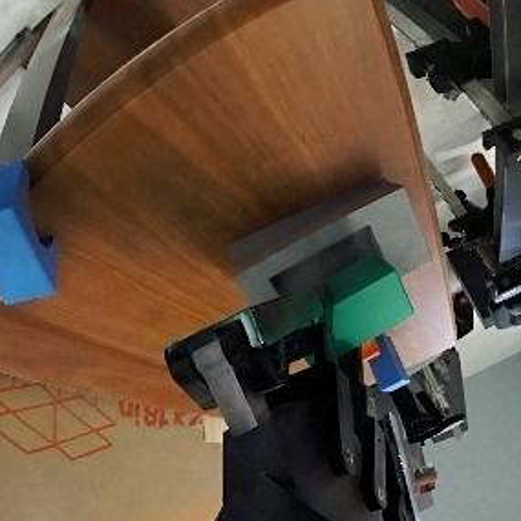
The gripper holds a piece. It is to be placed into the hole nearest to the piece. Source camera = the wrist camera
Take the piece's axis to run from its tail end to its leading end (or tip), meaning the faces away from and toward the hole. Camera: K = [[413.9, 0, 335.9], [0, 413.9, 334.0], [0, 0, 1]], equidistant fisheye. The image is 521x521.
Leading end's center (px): (338, 299)
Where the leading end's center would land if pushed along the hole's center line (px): (337, 297)
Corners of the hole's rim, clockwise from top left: (267, 279), (369, 224), (390, 271), (293, 323)
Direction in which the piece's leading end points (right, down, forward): [-0.26, -0.47, 0.85]

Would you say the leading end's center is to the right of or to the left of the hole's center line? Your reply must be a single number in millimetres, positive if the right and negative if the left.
3.5

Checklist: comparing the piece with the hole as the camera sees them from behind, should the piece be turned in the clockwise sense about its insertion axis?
Yes

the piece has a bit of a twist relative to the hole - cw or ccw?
ccw

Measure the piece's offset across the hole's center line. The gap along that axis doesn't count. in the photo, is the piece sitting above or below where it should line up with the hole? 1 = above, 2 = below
2

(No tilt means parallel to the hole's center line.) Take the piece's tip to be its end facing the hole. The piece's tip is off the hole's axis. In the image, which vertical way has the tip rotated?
Up

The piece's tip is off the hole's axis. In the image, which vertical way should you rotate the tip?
Down
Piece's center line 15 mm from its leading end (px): (346, 311)
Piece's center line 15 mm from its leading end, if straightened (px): (345, 309)
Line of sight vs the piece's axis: 28°

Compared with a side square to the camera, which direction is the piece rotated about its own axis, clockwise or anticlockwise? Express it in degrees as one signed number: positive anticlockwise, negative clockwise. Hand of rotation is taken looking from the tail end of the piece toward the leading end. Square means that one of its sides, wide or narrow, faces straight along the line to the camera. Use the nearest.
-3
